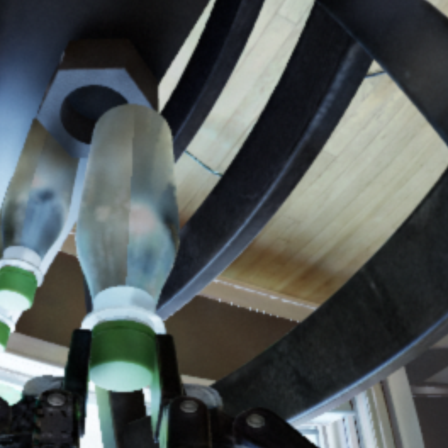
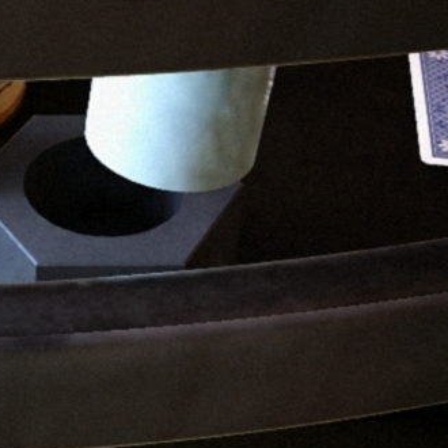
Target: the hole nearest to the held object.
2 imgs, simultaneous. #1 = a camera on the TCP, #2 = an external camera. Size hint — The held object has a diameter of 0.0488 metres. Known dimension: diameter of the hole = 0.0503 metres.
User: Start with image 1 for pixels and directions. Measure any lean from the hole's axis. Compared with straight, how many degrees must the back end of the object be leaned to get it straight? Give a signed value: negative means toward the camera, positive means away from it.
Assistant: +6°
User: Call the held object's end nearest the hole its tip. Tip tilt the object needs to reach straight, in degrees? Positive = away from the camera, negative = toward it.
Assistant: -6°
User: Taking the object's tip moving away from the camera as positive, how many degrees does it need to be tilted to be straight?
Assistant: -6°
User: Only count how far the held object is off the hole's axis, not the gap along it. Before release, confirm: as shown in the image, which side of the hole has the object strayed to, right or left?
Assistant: Right
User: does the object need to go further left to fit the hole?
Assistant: yes
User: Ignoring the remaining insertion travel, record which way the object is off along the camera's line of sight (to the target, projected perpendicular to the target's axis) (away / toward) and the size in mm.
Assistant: Toward, 8.4 mm
